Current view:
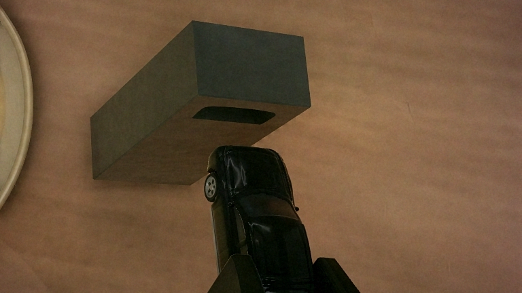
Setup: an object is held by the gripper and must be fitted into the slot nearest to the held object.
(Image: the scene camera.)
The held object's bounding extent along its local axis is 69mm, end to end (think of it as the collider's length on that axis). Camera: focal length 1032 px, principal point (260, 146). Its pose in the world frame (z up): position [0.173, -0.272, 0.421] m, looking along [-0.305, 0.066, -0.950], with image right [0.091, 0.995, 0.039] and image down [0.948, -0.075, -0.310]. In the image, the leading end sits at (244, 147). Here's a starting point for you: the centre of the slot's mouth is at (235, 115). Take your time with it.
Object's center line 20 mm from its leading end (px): (252, 203)
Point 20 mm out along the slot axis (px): (240, 170)
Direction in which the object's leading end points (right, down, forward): [-0.13, -0.91, 0.38]
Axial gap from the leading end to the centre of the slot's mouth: 13.8 mm
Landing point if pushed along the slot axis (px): (241, 109)
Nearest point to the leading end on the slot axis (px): (238, 152)
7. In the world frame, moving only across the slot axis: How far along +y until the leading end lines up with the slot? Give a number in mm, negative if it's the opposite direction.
-1.8
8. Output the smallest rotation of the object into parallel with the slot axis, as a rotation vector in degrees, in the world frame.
[0, 5, -2]
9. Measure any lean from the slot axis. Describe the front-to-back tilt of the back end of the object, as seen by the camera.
Leaning toward the camera
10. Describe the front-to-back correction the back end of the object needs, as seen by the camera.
Leaning away from the camera
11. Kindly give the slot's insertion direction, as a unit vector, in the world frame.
[-1.00, 0.00, 0.00]
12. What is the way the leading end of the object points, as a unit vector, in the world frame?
[-1.00, -0.04, -0.09]
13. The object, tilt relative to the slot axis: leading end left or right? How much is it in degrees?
Left, 3°
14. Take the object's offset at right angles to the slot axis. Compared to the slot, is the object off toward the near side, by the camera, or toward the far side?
Toward the near side, 4.8 mm.
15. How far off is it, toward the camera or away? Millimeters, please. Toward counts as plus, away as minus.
+4.8 mm
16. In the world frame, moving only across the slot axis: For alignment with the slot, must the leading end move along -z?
Yes
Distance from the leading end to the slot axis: 5.2 mm
